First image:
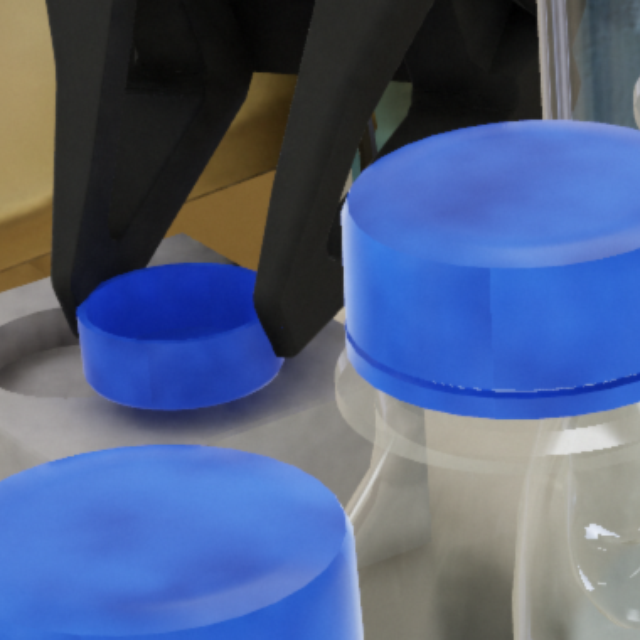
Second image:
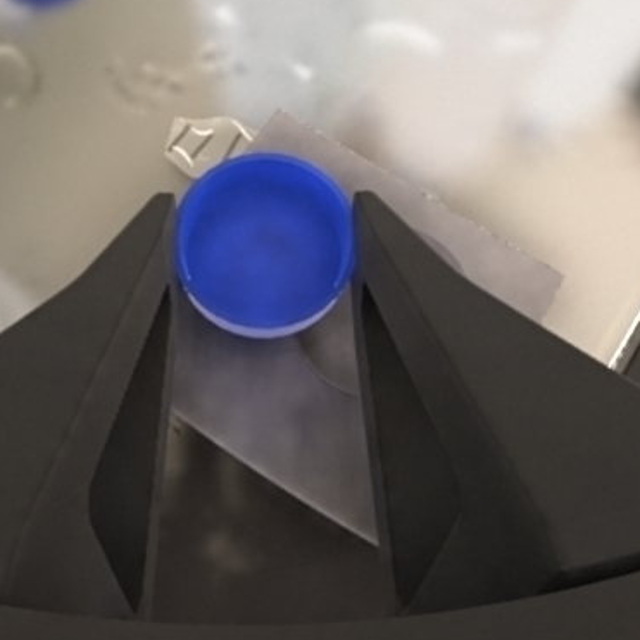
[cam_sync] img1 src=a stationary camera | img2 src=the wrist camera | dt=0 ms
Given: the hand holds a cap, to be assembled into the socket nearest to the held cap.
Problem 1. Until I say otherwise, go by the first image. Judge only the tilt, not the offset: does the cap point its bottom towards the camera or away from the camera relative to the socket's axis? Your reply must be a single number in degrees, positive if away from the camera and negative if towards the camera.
-1.8

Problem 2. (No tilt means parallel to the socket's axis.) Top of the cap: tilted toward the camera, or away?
Away

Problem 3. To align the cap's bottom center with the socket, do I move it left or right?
Left

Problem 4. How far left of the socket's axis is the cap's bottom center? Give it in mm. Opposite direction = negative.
-15

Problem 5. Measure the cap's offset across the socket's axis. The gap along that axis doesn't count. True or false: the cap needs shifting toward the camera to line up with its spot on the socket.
False
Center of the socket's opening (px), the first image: (80, 350)
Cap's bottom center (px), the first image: (184, 372)
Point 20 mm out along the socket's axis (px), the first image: (69, 227)
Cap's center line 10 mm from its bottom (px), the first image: (179, 309)
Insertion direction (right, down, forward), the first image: [0.07, 0.89, 0.44]
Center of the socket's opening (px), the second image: (383, 308)
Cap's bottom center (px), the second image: (263, 256)
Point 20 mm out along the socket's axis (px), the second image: (404, 277)
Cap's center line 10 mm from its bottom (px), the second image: (264, 239)
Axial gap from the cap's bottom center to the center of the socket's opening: 3 mm
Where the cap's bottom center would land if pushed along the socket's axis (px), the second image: (263, 261)
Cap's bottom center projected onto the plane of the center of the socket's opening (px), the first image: (186, 391)
